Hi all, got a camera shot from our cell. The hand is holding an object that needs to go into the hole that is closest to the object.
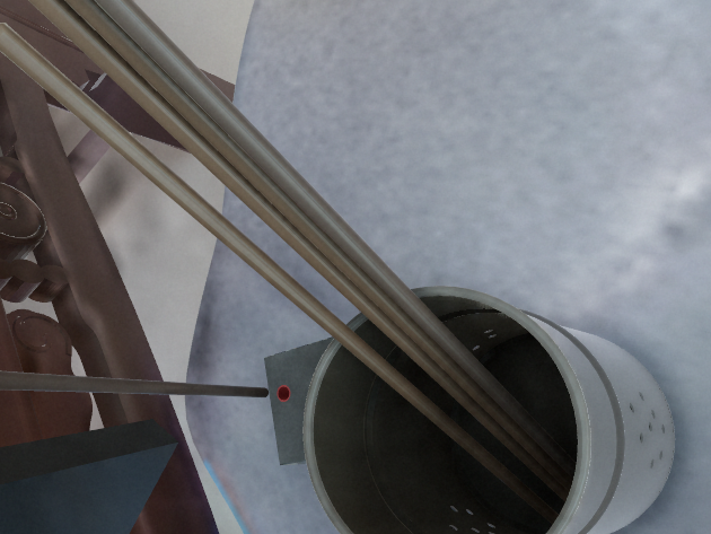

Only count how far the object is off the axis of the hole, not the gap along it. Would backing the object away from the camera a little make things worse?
Yes
